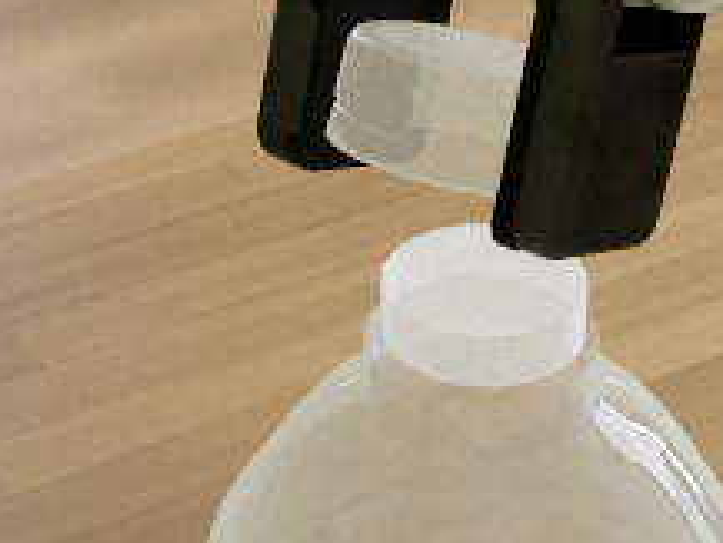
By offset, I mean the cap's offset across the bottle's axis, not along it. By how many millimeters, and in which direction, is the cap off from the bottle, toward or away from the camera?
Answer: 2.3 mm away from the camera
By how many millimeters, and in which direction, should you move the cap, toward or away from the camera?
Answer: 2.3 mm toward the camera
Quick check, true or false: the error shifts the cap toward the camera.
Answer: False
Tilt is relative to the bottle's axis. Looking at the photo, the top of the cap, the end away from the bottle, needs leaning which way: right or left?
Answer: left
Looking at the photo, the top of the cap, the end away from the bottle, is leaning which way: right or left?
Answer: right
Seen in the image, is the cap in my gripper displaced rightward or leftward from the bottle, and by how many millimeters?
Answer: Leftward, 2.8 mm
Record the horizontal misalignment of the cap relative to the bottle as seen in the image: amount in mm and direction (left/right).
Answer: 2.8 mm left
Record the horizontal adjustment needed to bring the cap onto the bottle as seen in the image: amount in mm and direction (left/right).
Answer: 2.8 mm right
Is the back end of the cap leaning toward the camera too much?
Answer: No
